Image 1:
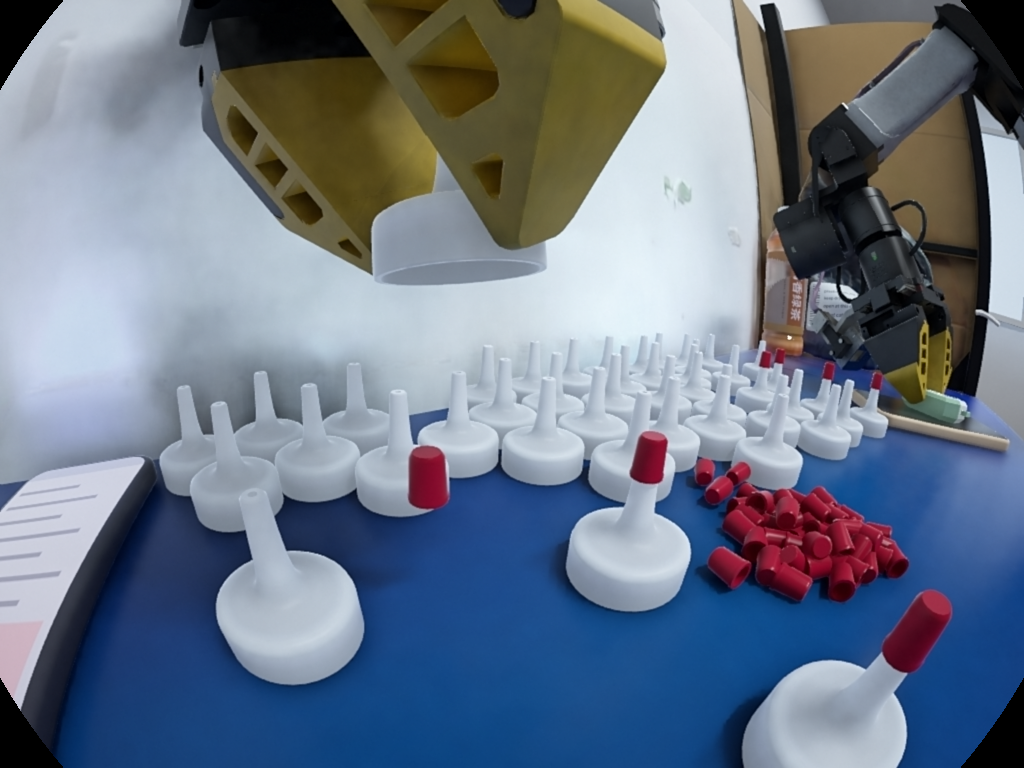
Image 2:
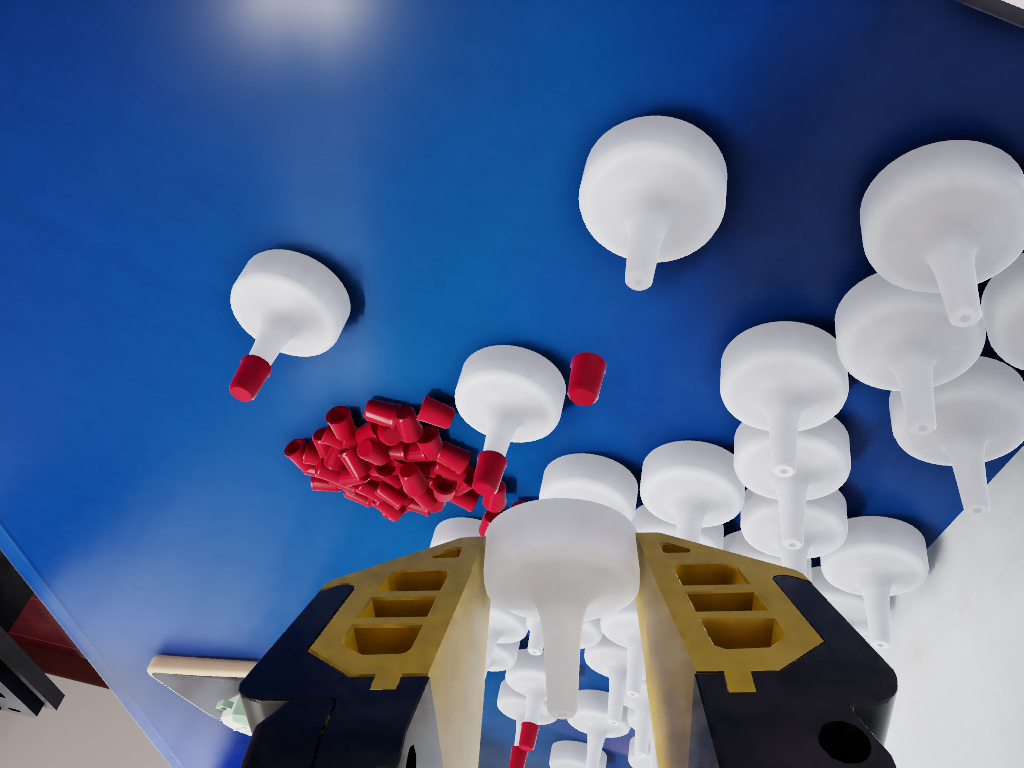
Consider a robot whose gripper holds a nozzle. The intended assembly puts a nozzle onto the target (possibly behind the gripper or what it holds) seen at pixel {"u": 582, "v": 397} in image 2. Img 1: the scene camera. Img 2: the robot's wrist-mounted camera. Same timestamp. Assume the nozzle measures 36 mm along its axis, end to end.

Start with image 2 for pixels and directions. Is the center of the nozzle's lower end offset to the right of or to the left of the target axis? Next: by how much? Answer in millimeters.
Right, 1.4 mm

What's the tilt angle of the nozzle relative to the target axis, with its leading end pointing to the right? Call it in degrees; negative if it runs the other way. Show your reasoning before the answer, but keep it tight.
Leading end at [561, 540]
30 mm back along its center line: [562, 681]
If it were straight, that would be at [534, 678]
The difference has a component of 27.6 px to the right
At about 5.43 px/mm, that's 27.6 / 5.43 = 5.1 mm
Its tail end leans asin(5.1 / 30) = 10° that way, so its leading end points to the left
So: -10

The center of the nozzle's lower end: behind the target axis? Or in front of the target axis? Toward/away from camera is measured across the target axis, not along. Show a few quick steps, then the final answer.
Image 2: leading end at [561, 540], target at [582, 397]
Image 1: leading end at [460, 274], target at [426, 451]
Let g be the gap along the axis, d the offset away from image 2's camera, and s the offset to the right in image 2
s ≈ 1.4 mm
In image 2 it looks 30.1 mm out along the axis: 0.76 g + 0.65 d = 30.1
In image 1 it looks 6.4 mm across the axis (right is positive): 0.88 d - 0.47 s = 6.4
Solving: g = 32.7 mm, d = 8.0 mm
So: Behind
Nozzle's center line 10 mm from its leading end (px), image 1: [457, 222]
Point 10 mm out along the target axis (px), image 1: [425, 401]
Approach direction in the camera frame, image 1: [-0.05, 0.96, 0.27]
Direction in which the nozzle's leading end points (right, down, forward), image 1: [0.06, 0.99, 0.14]
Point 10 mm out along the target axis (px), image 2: [575, 431]
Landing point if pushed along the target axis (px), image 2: [584, 420]
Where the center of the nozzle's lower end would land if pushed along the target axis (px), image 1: [457, 440]

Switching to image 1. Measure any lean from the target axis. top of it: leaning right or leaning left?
left

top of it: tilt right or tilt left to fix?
right
